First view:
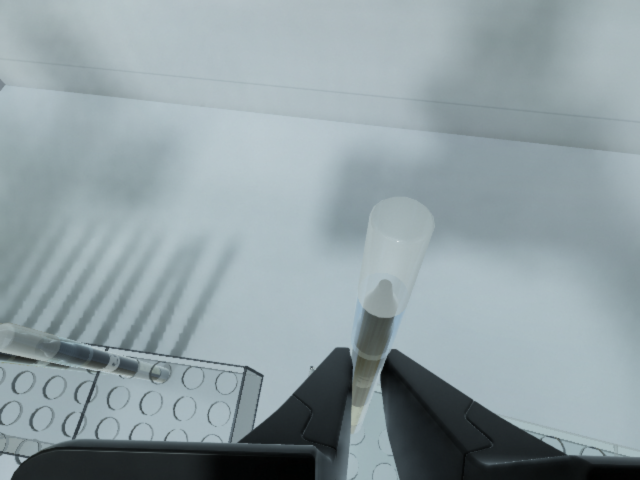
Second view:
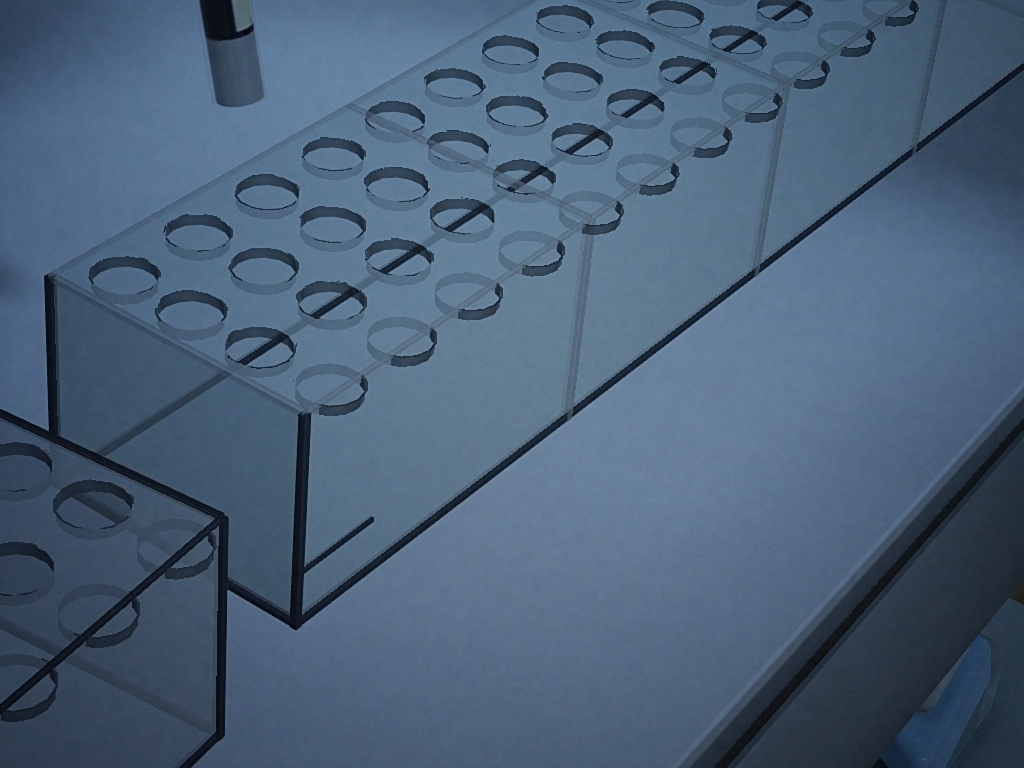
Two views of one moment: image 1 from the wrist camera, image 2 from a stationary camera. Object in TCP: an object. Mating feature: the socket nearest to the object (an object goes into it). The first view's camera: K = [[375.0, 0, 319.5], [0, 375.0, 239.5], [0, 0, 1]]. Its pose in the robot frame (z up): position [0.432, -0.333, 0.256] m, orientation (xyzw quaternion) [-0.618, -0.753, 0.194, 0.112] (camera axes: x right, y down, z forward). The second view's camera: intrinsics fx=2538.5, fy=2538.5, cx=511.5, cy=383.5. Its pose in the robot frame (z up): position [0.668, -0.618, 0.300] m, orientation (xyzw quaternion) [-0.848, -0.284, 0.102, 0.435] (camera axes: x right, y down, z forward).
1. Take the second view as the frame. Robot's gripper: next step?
Tilt the object's tail end 9° right and 9° towards the camera, pivoting on its leading end. Move the object 4.5 mm right and 1.2 mm towards the camera. Then push it straight in.
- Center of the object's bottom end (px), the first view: [350, 421]
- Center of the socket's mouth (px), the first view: [353, 431]
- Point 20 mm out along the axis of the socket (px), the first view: [353, 432]
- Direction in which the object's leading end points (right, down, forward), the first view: [0.01, 0.61, 0.79]
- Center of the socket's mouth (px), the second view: [263, 266]
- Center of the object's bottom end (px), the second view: [240, 97]
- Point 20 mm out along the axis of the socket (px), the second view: [265, 170]
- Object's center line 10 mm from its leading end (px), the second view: [231, 41]
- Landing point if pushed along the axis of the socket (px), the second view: [238, 262]
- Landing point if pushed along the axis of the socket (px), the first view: [350, 421]
